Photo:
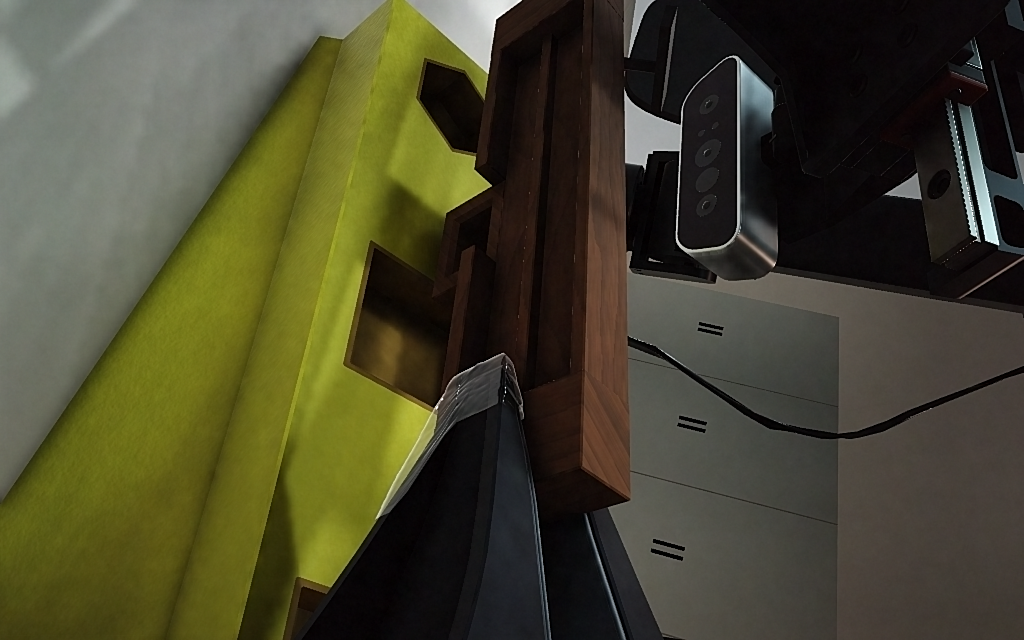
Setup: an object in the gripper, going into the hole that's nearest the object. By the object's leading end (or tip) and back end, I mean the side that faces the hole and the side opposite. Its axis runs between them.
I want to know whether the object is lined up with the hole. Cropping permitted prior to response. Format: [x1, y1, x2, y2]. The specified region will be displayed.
[340, 0, 810, 470]
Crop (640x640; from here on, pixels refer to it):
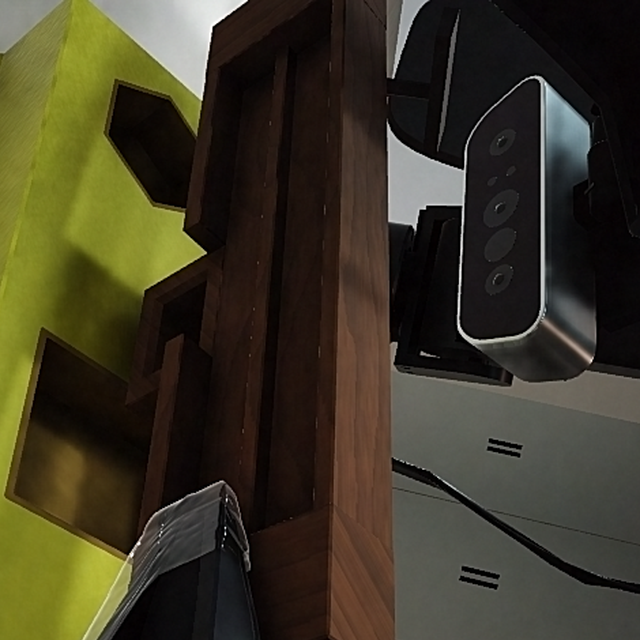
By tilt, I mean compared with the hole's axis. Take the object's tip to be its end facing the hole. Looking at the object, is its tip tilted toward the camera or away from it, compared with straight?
toward
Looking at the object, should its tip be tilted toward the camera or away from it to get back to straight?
away
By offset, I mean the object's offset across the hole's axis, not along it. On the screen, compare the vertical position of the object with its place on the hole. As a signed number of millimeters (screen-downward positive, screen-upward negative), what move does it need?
+3.7 mm
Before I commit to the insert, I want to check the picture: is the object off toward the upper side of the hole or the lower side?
It's off toward the upper side in the picture.
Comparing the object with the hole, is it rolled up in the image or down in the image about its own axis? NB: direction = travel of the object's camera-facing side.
up
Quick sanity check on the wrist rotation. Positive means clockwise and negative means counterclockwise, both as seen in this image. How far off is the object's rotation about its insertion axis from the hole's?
3°
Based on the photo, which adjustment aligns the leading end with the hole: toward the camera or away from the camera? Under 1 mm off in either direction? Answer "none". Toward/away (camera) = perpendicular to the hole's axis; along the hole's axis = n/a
toward
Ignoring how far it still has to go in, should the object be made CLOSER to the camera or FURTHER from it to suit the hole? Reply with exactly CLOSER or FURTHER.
CLOSER
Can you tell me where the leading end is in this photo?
(194, 393)
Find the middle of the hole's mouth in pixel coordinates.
(112, 460)
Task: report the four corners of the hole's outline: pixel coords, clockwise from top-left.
(46, 336), (193, 432), (176, 581), (13, 493)
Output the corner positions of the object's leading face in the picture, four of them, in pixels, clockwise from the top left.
(143, 289), (254, 382), (245, 497), (123, 407)
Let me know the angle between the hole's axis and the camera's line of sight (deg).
48°
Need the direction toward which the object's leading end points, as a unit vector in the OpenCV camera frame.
[-0.76, 0.36, 0.55]
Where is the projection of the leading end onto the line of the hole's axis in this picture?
(126, 453)
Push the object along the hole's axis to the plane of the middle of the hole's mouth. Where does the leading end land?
(181, 400)
